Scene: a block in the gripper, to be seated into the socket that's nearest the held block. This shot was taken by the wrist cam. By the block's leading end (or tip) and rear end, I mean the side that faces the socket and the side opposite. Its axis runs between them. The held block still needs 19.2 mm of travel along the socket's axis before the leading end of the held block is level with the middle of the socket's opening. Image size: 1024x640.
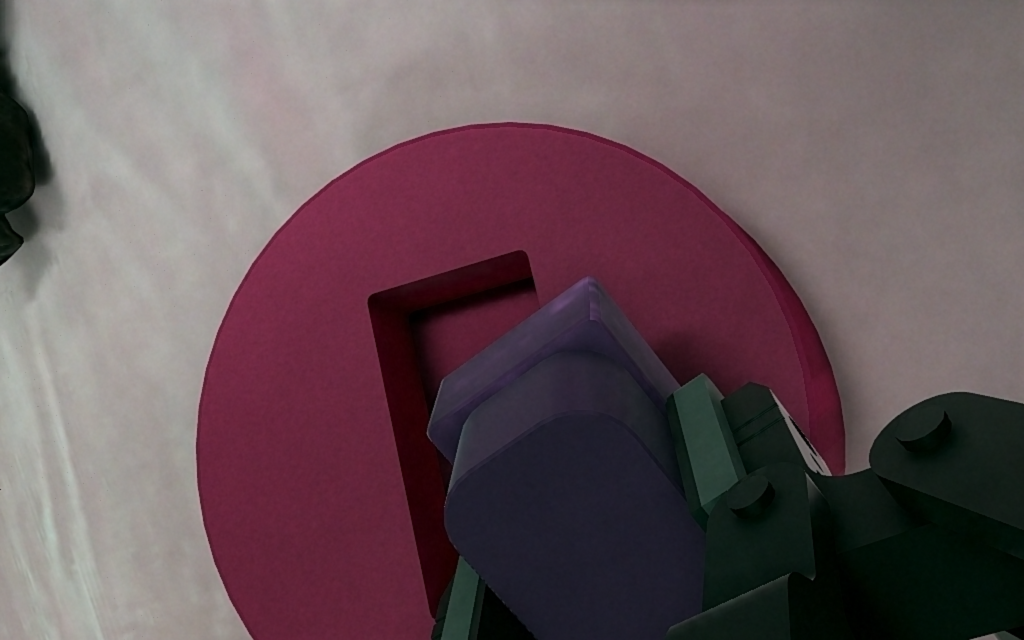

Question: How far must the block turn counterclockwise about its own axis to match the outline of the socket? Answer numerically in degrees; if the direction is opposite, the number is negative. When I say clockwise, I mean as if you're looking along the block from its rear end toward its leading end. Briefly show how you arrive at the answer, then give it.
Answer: Across its leading end, its midline runs from (552, 517) to (705, 418)
Matched to the socket, that would run from (537, 492) to (719, 445)
So it's rolled about 20° counterclockwise
So: -20

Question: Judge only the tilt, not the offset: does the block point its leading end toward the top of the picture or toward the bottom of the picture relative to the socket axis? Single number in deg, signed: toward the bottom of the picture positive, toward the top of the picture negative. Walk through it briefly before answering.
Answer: Leading end at (627, 469)
30 mm back along its center line: (639, 572)
If it were straight, that would be at (594, 468)
The difference has a component of 104.9 px toward the bottom of the picture
At about 7.35 px/mm, that's 104.9 / 7.35 = 14.3 mm
Its rear end leans asin(14.3 / 30) = 28° that way, so its leading end points toward the top of the picture
So: -28

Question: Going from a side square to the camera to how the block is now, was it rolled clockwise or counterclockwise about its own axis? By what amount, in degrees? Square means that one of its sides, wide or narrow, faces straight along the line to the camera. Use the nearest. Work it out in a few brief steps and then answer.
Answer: Across its leading end, its midline runs from (552, 517) to (705, 418)
Square to the camera, that would run from (534, 478) to (722, 459)
So it's rolled about 30° counterclockwise
So: 30° counterclockwise

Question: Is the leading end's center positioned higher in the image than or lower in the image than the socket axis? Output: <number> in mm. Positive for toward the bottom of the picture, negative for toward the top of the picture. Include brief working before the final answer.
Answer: Leading end at (627, 469), socket at (479, 432)
Gap along the axis ≈ 19.2 mm
Pushed straight in, it lands at (643, 469)
Its miss has a component of 38.3 px toward the bottom of the picture
Scale that way ≈ 5.29 px/mm
Offset = 38.3 / 5.29 = 7.2 mm
So: 7.2

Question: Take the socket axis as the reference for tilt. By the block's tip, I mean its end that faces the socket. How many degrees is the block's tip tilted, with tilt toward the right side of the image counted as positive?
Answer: -10°

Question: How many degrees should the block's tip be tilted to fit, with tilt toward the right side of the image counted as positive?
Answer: 10°

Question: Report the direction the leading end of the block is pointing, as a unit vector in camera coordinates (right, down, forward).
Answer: [0.05, -0.34, 0.94]

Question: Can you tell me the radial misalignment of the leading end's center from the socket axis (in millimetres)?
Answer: 32.6
